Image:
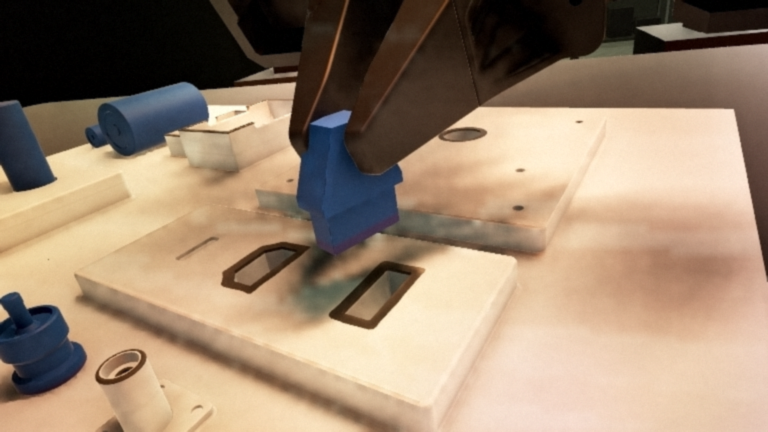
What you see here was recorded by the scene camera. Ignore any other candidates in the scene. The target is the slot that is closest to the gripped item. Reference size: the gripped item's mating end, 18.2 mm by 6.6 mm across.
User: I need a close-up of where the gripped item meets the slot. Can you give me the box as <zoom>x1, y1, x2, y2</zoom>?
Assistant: <zoom>240, 110, 540, 410</zoom>
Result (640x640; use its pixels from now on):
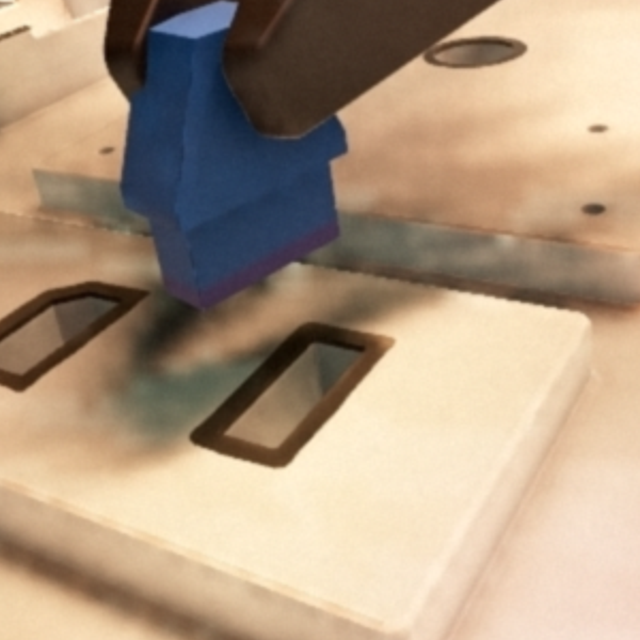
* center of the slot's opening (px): (295,387)
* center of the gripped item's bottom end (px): (255,262)
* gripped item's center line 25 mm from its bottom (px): (210,26)
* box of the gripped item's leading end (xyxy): [164, 220, 341, 311]
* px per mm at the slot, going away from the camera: 5.4
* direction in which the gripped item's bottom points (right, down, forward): [0.14, 0.89, 0.44]
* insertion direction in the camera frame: [0.13, 0.89, 0.43]

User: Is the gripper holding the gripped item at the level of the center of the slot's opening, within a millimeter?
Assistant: no
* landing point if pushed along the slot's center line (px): (275,380)

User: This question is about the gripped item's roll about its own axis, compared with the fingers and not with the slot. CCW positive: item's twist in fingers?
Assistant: -20°

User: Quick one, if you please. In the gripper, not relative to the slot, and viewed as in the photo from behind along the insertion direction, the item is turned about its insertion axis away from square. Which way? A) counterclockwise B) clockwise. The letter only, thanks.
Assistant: B

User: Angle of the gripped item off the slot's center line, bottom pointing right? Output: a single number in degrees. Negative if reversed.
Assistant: 1

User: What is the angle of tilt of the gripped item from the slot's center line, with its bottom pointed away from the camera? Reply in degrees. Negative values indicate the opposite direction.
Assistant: 0

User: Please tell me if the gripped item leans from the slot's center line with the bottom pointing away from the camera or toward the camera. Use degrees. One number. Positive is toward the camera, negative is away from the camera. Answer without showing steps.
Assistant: 0

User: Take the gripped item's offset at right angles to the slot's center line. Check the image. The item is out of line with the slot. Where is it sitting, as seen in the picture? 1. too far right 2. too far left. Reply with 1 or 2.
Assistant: 2

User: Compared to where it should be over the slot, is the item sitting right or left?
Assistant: left

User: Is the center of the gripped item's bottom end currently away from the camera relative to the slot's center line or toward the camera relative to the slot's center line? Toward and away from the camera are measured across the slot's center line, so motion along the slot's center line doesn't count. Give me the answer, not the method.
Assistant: away

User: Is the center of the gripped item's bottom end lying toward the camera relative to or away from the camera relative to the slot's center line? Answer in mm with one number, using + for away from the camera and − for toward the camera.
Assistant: 2.0

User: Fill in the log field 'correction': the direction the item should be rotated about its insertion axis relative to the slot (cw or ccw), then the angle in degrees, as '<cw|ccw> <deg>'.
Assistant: ccw 17
